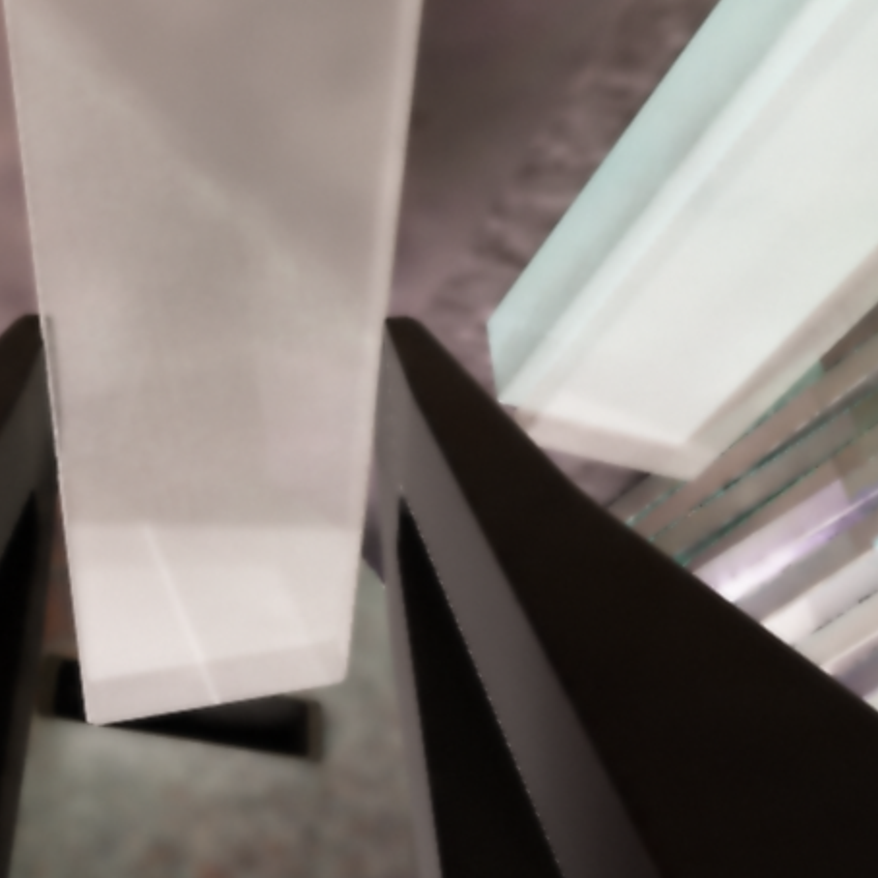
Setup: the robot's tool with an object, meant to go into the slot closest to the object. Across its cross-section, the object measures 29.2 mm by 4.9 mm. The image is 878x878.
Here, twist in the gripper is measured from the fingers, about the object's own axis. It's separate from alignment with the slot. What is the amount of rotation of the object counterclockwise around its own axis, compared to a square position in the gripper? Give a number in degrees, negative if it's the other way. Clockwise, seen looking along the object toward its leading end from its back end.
10

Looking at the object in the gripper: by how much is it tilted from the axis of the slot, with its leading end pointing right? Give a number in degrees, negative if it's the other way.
17

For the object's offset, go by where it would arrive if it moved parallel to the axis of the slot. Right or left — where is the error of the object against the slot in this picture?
Right

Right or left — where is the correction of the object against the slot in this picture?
Left

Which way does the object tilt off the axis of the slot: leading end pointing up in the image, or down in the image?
Down

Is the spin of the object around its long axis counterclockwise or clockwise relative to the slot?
Counterclockwise

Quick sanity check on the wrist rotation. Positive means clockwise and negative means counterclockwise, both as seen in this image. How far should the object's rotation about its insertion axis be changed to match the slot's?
11°

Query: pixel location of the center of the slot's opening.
[184, 708]

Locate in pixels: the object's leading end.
[216, 683]

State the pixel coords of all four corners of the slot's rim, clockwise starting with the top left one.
[59, 658], [308, 702], [308, 757], [51, 715]

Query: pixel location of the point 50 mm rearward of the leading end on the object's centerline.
[215, 394]

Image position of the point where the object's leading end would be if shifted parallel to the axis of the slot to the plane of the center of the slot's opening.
[197, 709]

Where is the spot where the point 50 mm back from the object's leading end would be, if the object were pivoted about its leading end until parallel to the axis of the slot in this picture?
[385, 449]

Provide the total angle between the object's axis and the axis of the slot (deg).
18°
